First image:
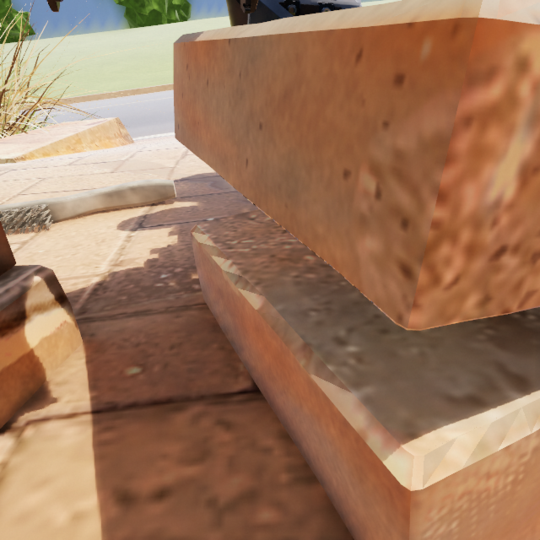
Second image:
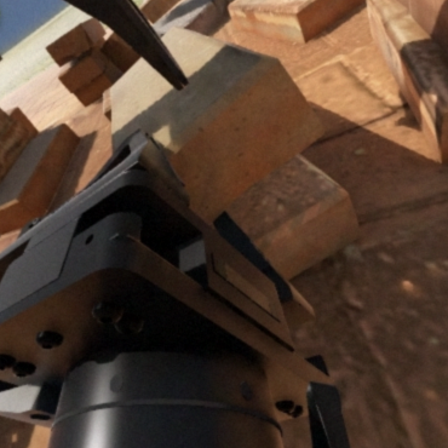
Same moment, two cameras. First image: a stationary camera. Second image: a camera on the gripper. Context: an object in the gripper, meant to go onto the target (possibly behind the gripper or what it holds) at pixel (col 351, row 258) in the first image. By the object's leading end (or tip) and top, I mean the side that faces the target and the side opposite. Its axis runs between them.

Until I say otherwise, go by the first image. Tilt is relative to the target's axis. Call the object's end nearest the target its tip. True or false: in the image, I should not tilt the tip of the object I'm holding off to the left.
True
